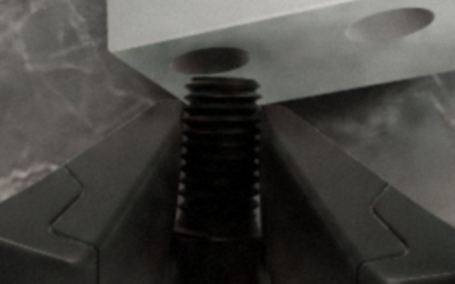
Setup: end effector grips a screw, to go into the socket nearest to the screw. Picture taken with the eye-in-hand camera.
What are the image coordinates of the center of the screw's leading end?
[223, 78]
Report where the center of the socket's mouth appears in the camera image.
[211, 61]
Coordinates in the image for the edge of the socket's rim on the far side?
[212, 74]
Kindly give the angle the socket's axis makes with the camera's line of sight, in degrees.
71 deg
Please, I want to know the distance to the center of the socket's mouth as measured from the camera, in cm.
11.0 cm
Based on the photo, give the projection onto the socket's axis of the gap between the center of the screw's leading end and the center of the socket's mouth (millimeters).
5.1 mm
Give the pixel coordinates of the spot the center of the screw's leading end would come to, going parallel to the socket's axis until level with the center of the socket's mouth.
[220, 52]
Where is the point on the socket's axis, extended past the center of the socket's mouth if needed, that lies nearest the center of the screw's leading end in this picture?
[213, 87]
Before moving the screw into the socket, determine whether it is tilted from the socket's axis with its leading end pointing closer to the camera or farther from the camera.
closer
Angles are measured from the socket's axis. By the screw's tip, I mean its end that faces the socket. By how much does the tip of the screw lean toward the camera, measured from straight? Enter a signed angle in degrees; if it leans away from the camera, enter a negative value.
13°
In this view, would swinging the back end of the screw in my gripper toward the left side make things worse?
Yes
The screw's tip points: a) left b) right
b
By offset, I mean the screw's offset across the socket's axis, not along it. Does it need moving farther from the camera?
Yes.
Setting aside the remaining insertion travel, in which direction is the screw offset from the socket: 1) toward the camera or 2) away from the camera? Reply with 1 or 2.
1
